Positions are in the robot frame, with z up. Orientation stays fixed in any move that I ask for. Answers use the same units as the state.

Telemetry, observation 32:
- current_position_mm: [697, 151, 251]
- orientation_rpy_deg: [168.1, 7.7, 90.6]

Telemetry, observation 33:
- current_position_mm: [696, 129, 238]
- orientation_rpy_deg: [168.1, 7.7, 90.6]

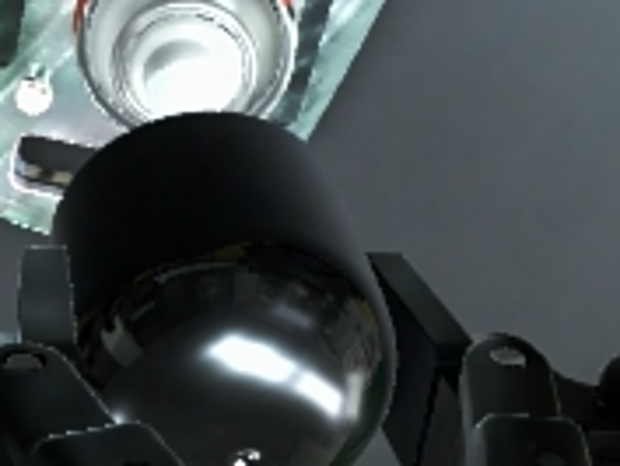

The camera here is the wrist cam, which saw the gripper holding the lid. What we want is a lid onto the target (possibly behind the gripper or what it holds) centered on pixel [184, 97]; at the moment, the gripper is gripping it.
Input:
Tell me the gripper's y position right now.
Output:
129

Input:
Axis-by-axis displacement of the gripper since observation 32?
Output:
[-1, -22, -13]
